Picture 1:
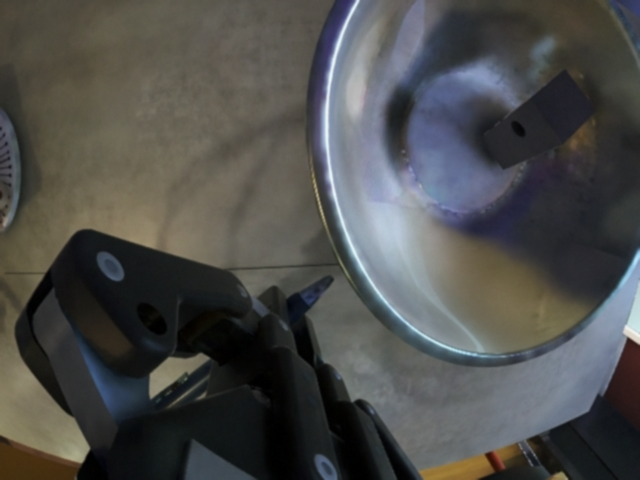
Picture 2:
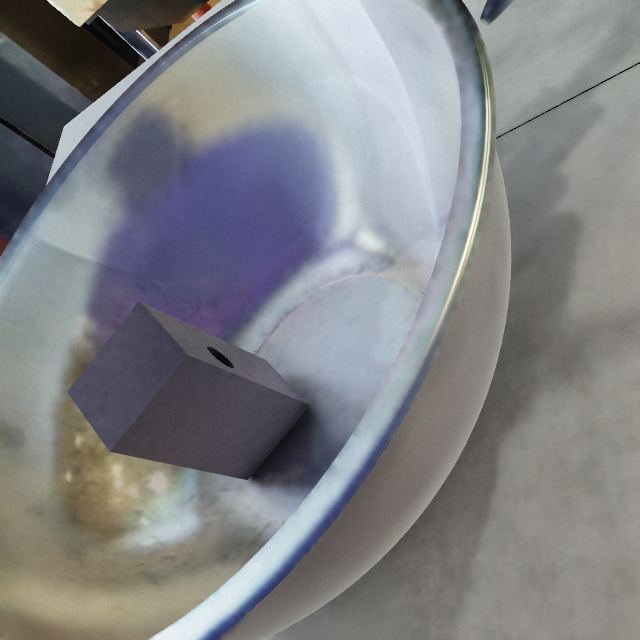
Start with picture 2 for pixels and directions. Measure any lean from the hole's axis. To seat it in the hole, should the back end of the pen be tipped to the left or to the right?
right
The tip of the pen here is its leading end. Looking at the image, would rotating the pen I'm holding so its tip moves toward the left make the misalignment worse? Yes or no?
No
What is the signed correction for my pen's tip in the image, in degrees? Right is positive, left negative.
-4°
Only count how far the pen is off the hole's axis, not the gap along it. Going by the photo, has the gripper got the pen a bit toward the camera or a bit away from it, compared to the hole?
A bit toward the camera, 3.6 mm.
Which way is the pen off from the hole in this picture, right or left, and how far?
Left, 1.7 mm
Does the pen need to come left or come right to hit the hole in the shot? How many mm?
Right, 1.7 mm
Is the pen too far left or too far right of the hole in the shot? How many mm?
Left, 1.7 mm
